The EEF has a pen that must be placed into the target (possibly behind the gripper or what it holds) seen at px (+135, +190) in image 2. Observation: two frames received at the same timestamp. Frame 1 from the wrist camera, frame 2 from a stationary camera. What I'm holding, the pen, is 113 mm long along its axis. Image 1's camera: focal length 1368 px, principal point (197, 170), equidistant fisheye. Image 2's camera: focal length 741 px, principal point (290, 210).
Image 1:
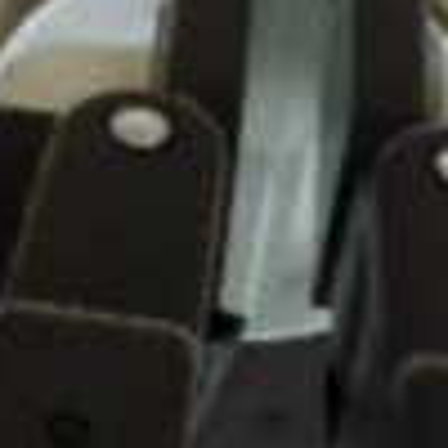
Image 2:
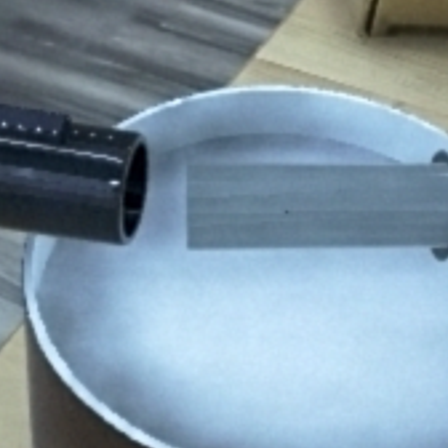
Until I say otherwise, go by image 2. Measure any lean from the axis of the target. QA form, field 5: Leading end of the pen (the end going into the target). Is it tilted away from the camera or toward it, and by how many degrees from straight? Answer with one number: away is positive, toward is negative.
-8°
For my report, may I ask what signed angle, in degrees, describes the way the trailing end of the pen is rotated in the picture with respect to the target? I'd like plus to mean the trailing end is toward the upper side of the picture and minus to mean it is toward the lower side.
+9°
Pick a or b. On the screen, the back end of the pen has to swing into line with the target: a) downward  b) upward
a
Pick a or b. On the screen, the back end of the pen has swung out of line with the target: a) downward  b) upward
b
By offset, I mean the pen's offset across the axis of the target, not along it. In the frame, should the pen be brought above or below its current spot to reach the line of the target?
Above
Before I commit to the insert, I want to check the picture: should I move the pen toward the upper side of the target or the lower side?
Move it toward the upper side in the picture.
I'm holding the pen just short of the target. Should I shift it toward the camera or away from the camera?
I should shift it away from the camera.
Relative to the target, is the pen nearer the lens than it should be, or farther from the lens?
Nearer
